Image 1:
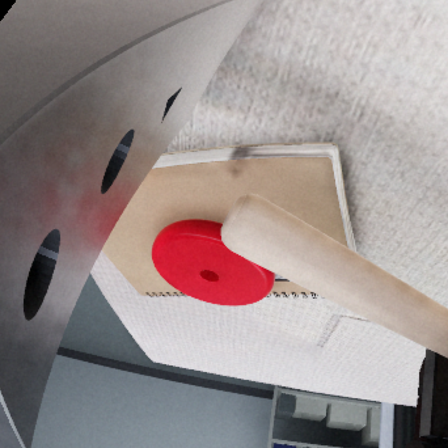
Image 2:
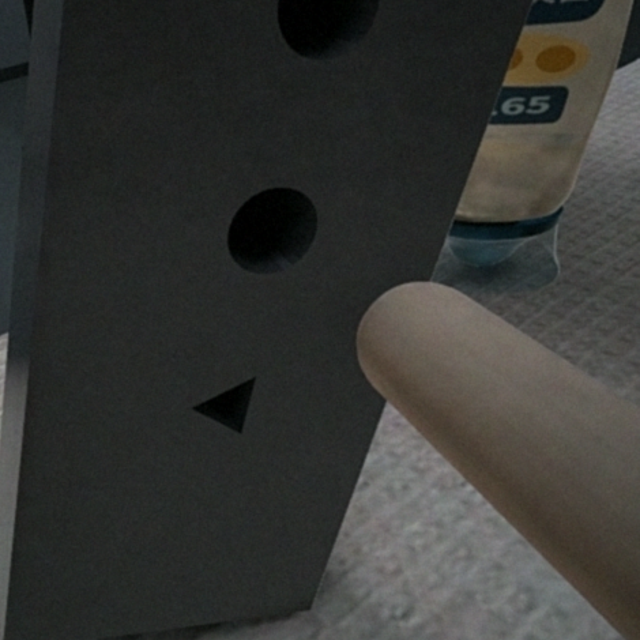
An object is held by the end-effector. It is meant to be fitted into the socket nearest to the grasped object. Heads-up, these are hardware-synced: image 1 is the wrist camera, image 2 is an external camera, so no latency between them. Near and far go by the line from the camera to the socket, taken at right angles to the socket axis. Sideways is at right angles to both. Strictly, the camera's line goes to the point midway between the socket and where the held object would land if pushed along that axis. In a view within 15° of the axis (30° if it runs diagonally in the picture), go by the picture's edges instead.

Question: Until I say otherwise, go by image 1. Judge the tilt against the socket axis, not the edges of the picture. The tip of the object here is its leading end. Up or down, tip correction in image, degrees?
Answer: Down 2.1°

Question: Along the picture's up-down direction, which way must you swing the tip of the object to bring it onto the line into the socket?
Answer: Downward

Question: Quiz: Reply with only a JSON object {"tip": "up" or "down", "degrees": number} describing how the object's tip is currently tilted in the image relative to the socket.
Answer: {"tip": "up", "degrees": 2.1}

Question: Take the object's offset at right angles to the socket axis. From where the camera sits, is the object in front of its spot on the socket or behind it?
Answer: in front

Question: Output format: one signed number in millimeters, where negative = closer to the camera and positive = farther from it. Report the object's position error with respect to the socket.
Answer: -2.0

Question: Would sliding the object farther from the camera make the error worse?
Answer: No

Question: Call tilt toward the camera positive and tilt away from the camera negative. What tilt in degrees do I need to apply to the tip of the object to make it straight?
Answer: +2.0°

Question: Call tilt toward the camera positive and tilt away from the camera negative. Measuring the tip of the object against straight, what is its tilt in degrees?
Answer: -2.0°

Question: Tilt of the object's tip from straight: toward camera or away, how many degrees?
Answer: Away, 2.0°
